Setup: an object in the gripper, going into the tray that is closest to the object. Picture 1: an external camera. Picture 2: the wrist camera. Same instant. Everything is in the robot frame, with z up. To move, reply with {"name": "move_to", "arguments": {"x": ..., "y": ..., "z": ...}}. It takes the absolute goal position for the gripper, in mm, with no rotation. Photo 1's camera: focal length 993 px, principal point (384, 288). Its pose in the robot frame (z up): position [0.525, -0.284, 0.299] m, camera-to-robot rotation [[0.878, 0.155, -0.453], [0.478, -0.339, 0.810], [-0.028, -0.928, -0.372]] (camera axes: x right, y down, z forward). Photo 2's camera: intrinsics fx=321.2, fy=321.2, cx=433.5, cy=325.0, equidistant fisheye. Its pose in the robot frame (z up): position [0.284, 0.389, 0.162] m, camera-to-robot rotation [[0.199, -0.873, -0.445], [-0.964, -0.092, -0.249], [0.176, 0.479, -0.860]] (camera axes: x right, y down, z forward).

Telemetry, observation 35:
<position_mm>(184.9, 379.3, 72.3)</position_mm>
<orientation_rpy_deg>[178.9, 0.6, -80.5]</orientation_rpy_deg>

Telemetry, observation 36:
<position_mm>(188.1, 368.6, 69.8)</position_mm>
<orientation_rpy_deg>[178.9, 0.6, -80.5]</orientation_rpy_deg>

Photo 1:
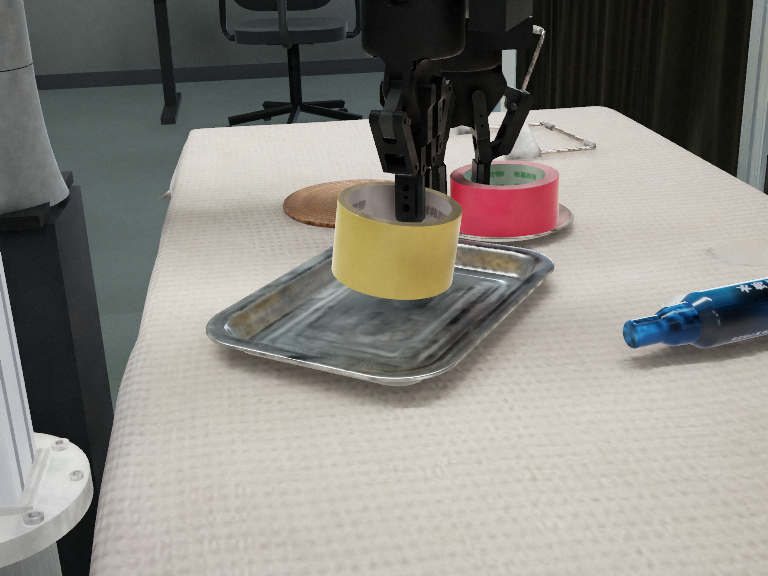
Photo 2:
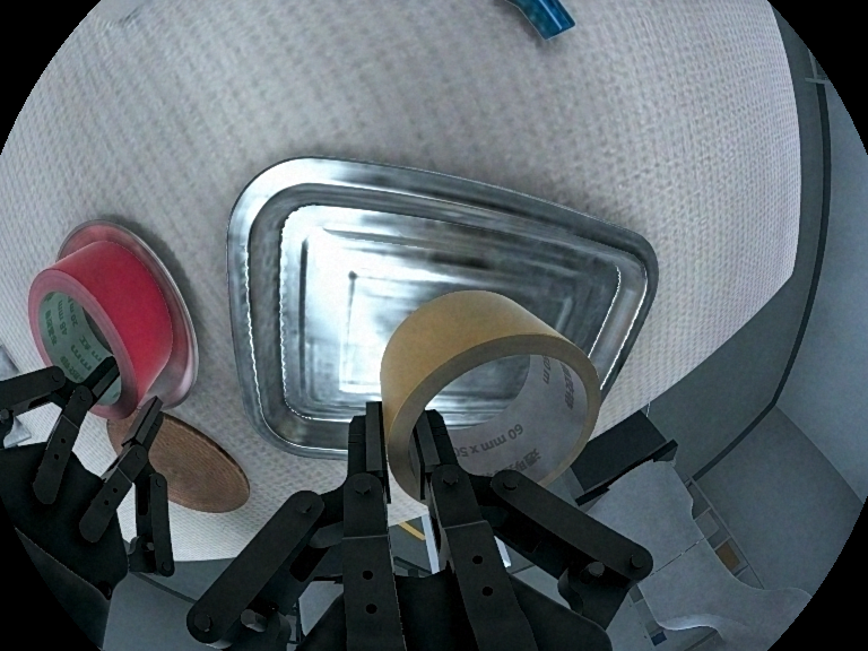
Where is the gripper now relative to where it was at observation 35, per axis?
(3.2, -10.7, -2.5)

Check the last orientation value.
[178.9, 0.6, -80.5]
